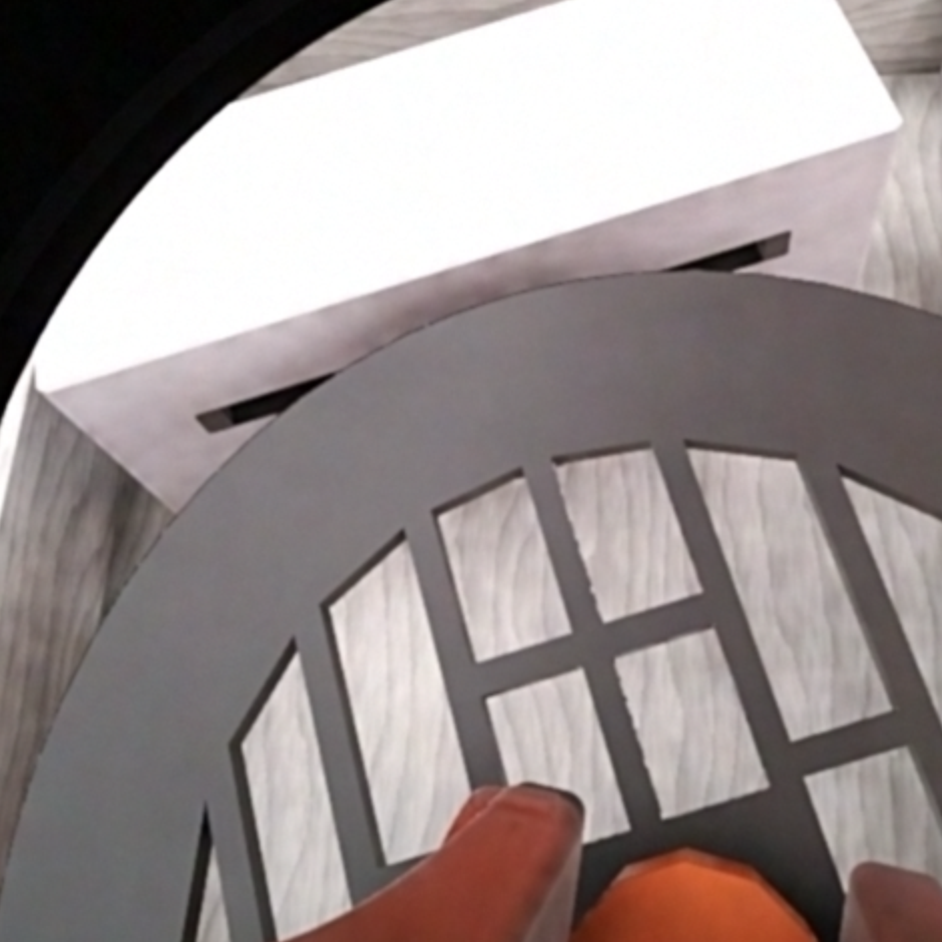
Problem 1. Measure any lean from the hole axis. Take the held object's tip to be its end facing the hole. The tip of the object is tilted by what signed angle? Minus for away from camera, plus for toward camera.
+6.6°
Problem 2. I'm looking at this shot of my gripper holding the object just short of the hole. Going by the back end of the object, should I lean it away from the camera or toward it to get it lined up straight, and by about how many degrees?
Toward the camera, 6.6°
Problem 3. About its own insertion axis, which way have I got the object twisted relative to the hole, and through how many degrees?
Counterclockwise, through 3.1 degrees.
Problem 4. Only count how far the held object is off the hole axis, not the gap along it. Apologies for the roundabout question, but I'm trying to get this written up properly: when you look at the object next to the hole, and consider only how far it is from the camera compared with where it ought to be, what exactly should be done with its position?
Move it farther from the camera
